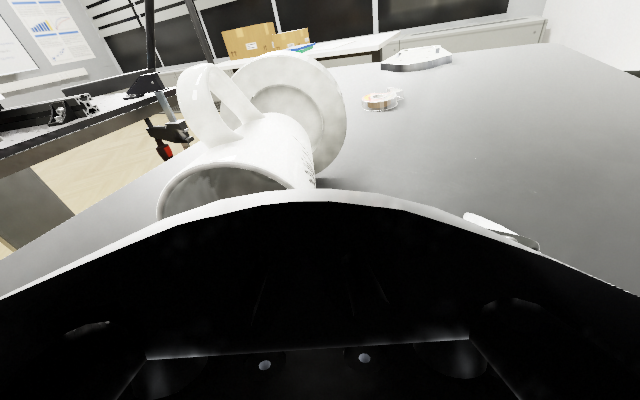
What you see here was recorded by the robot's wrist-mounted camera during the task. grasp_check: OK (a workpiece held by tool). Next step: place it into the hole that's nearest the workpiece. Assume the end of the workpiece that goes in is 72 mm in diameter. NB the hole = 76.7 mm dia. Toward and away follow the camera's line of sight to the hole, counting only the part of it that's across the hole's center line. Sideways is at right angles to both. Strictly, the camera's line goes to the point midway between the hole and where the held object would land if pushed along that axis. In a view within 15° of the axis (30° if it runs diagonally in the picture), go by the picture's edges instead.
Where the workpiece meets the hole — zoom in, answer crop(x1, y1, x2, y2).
crop(150, 40, 370, 260)
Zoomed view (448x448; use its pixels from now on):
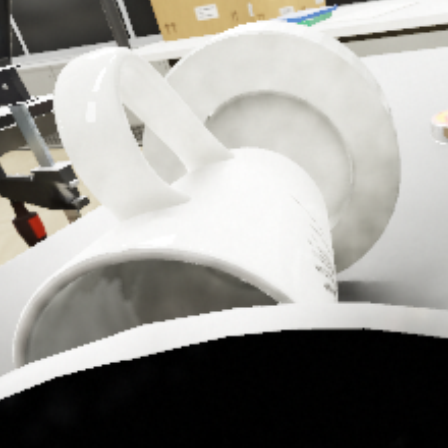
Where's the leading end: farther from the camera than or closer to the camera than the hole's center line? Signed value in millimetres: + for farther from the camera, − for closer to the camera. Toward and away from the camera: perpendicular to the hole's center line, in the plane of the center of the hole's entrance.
18.5
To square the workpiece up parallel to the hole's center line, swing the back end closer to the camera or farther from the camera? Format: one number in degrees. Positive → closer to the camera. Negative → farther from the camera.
-4.1
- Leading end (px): (255, 222)
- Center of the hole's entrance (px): (272, 177)
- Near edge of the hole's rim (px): (304, 99)
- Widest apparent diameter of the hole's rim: 167 px
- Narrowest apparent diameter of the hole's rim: 153 px
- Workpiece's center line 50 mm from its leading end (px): (236, 268)
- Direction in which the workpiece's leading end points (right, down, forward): [0.00, -0.53, 0.85]
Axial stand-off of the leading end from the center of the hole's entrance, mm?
Can't tell exactly at this size: roughly 7 to 33 mm. A closer look would settle it.
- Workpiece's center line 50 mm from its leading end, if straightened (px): (233, 276)
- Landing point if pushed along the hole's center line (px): (260, 210)
